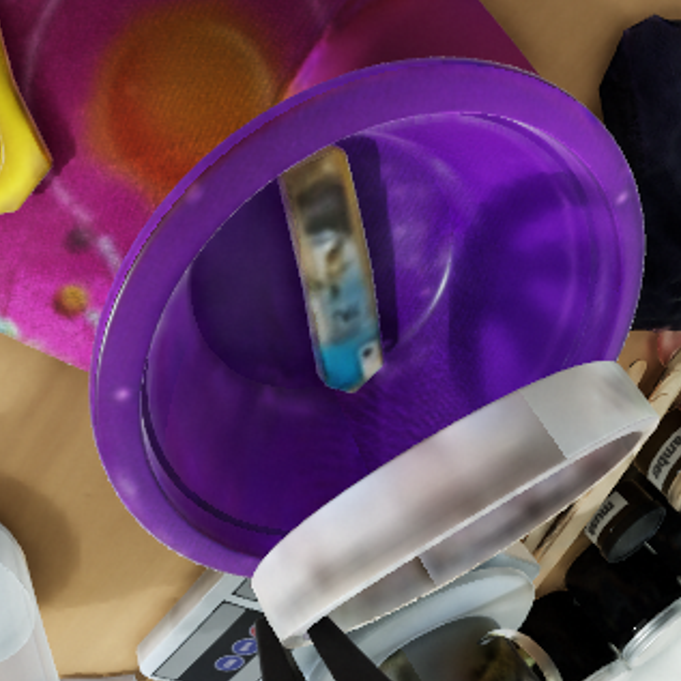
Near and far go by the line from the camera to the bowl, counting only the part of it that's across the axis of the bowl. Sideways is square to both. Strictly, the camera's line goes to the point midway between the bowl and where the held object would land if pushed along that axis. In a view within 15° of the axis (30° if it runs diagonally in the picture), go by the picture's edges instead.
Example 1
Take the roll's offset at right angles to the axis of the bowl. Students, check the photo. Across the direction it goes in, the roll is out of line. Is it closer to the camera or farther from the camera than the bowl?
Farther
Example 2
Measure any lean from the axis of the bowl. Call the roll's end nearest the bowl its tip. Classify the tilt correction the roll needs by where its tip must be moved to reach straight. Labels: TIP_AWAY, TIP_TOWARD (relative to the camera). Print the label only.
TIP_AWAY
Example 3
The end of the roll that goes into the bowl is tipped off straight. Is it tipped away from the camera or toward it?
toward
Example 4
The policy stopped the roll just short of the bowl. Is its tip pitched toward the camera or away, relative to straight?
Its tip is pitched toward the camera.
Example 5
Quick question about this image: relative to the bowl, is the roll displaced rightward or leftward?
It's displaced leftward.
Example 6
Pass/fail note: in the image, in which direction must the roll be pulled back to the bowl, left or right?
Right
